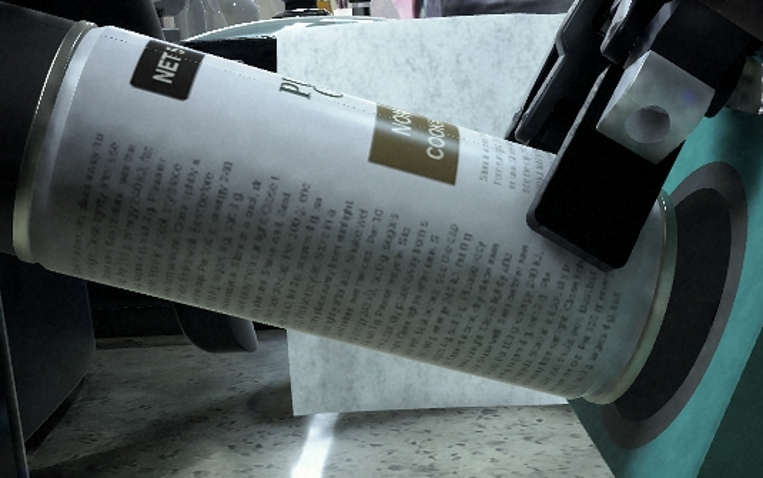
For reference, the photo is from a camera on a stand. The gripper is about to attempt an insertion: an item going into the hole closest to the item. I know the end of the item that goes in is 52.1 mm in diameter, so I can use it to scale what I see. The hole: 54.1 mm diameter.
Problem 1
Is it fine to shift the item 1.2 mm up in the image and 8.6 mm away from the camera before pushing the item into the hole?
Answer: Not yet. That move goes the wrong way. Tilt the item's rear end 4° up in the image, pivoting on its leading end. Move the item 1.2 mm up in the image and 8.6 mm towards the camera. Then slide it straight in.
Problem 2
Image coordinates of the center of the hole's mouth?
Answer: (666, 303)
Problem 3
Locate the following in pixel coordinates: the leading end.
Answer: (626, 295)
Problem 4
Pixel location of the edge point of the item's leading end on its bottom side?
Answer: (596, 402)
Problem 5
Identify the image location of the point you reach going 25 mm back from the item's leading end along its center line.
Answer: (524, 267)
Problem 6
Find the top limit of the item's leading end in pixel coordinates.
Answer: (657, 186)
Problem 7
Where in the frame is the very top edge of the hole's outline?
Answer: (708, 187)
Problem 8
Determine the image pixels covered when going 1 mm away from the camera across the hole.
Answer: 1.7
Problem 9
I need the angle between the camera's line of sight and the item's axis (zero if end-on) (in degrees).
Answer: 70
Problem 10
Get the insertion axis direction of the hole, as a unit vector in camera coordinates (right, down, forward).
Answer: [0.93, 0.32, 0.17]
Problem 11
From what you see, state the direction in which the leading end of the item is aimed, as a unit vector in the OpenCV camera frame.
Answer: [0.95, 0.25, 0.18]
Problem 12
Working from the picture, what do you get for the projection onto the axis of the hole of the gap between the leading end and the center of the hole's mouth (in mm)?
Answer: 6.2
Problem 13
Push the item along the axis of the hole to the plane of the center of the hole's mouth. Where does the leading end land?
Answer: (651, 303)
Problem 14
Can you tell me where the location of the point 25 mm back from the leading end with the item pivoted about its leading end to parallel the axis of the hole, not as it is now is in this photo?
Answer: (526, 259)
